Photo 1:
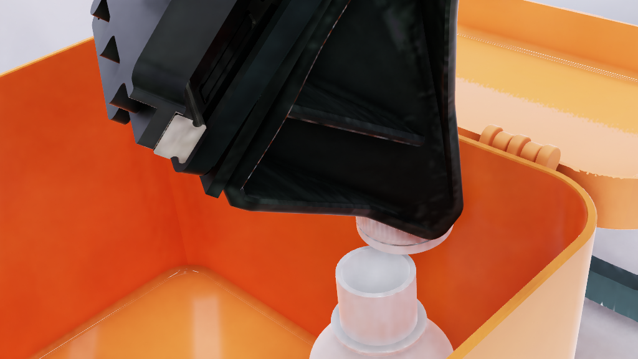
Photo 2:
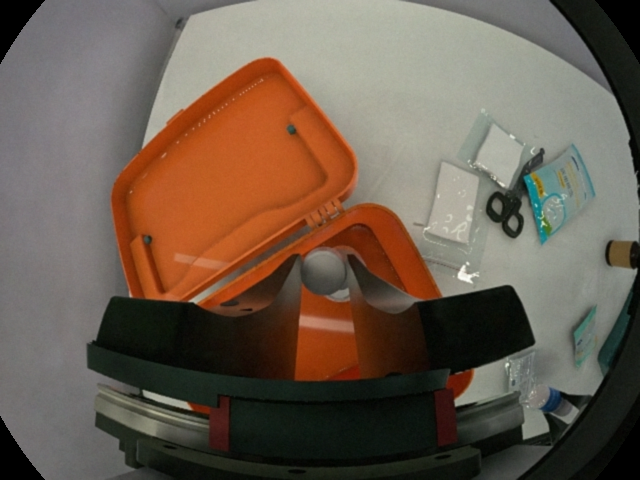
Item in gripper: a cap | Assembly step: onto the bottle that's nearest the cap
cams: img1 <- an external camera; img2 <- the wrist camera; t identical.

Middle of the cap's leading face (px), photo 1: [404, 221]
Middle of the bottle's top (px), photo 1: [375, 269]
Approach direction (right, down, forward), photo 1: [0.09, 0.83, 0.55]
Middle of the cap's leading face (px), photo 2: [324, 268]
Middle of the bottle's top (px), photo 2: [339, 284]
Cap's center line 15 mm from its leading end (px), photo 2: [323, 272]
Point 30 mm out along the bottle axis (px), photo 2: [337, 294]
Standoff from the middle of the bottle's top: 6.8 mm
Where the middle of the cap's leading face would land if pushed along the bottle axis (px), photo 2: [325, 266]
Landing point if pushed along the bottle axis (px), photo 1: [405, 240]

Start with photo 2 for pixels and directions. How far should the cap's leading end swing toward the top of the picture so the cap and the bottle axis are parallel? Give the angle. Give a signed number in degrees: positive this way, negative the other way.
-2

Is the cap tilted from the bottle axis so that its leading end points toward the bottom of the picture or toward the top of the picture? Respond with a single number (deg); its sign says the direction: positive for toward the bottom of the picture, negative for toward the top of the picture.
-2

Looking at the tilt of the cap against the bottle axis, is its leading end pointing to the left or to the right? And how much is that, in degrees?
4° left

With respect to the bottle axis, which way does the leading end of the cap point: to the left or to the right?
Left

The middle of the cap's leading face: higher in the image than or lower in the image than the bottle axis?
Higher

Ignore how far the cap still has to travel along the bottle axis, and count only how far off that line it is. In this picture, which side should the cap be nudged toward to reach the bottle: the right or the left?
It should be nudged toward the right.

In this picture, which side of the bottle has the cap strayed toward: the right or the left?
It has strayed toward the left.

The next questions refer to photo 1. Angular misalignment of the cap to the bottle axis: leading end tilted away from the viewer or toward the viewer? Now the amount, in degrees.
4° away

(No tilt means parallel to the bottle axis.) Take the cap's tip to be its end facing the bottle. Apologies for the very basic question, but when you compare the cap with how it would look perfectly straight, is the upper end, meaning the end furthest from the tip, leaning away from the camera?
No
